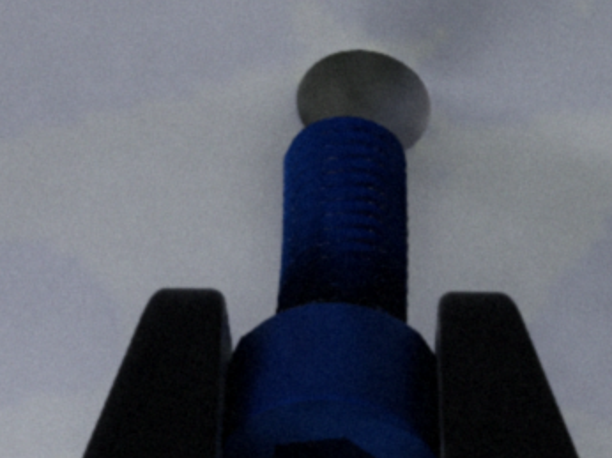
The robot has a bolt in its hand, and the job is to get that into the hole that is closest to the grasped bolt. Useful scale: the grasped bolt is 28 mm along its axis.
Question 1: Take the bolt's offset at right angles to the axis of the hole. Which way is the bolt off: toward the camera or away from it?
Toward the camera, 0.6 mm.
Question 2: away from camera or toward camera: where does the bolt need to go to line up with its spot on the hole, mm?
away from camera, 0.6 mm
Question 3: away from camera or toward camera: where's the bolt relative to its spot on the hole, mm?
toward camera, 0.6 mm
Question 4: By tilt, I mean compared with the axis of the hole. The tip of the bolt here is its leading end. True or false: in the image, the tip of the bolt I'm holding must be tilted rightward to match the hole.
True
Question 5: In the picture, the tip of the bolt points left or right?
left
